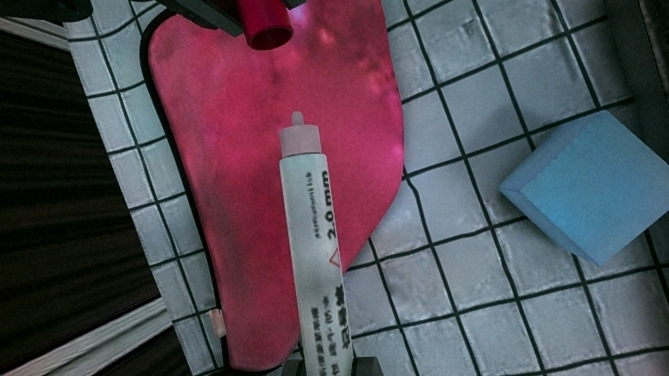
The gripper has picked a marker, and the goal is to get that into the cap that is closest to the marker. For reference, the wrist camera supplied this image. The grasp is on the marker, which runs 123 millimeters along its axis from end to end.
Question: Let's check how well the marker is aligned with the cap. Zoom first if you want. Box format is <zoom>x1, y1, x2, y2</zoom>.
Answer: <zoom>180, 20, 480, 320</zoom>
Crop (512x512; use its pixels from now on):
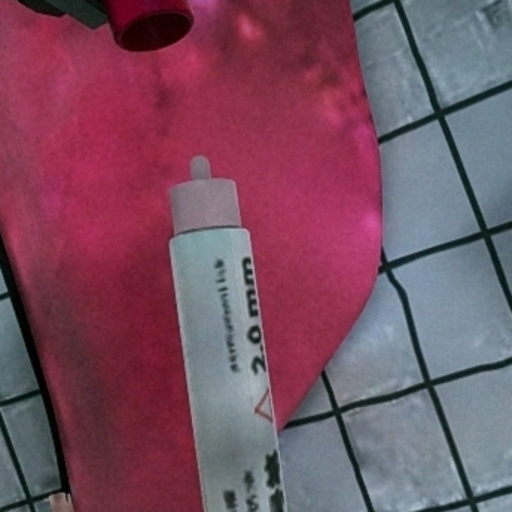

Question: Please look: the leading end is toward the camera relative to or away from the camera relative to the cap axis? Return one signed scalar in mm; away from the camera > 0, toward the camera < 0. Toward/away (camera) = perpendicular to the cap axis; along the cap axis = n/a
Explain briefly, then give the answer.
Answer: Leading end at (198, 155), cap at (155, 32)
Gap along the axis ≈ 26.7 mm
Pushed straight in, it lands at (154, 21)
Its miss has a component of 11.1 px toward the camera
Scale that way ≈ 2.49 px/mm
Offset = 11.1 / 2.49 = 4.5 mm
=> -4.5

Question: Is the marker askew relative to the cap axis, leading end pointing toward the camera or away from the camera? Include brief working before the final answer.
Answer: If it were straight, the marker would be seen about 76° from end-on
It's seen about 74° from end-on
Its tail end leans 76 - 74 = 2° toward the camera, so its leading end points away from the camera
=> away

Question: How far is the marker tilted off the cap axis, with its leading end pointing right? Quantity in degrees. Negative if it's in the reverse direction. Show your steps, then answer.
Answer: Leading end at (198, 155)
50 mm back along its center line: (233, 420)
If it were straight, that would be at (281, 407)
The difference has a component of 48.5 px left
At about 5.38 px/mm, that's 48.5 / 5.38 = 9.0 mm
Its tail end leans asin(9.0 / 50) = 10° that way, so its leading end points right
=> +10
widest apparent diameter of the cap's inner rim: 71 px
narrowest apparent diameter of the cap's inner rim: 33 px
